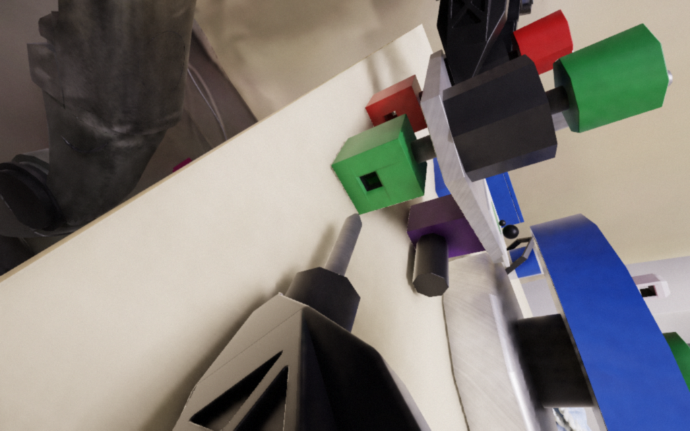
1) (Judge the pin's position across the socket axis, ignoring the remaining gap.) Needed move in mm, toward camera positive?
-1.5 mm
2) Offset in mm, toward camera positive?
1.5 mm
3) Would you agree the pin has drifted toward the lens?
Yes
